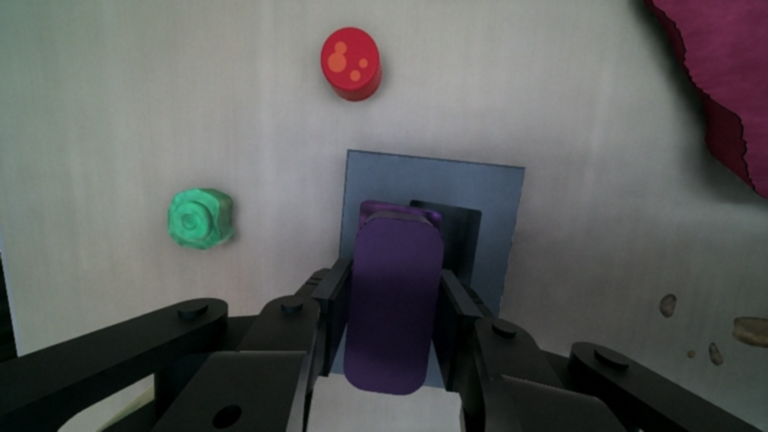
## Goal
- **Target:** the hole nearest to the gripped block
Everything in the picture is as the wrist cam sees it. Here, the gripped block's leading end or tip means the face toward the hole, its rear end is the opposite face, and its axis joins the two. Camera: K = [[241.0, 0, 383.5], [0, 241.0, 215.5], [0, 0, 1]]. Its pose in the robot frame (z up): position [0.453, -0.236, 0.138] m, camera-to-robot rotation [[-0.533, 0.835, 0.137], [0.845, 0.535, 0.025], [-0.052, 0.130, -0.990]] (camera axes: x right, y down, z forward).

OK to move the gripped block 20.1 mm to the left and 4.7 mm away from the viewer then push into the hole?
Not yet. That move goes the wrong way. Move the gripped block 20.1 mm to the right and 4.7 mm away from the viewer. Then guide it straight in.
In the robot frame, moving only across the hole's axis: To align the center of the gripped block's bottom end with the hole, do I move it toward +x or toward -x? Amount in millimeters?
-x, 10.5 mm
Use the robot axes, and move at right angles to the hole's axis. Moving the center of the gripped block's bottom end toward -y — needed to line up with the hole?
no
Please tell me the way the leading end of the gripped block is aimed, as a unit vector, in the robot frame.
[0.01, -0.01, -1.00]
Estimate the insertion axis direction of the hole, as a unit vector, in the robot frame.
[0.00, 0.00, -1.00]
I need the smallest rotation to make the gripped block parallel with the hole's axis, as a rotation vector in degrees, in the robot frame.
[0, 1, 0]
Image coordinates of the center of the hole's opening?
[436, 273]
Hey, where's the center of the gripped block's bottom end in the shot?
[392, 272]
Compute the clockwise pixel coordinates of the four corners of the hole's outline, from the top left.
[410, 199], [482, 207], [460, 342], [394, 334]
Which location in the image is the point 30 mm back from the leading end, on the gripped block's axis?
[391, 304]
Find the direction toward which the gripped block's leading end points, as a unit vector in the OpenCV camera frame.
[0.04, -0.12, 0.99]
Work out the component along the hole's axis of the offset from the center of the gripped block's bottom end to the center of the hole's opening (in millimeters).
1.4 mm
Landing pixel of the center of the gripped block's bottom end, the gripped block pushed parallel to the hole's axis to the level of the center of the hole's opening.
[392, 271]
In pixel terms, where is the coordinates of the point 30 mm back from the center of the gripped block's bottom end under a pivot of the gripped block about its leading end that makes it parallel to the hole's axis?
[390, 304]
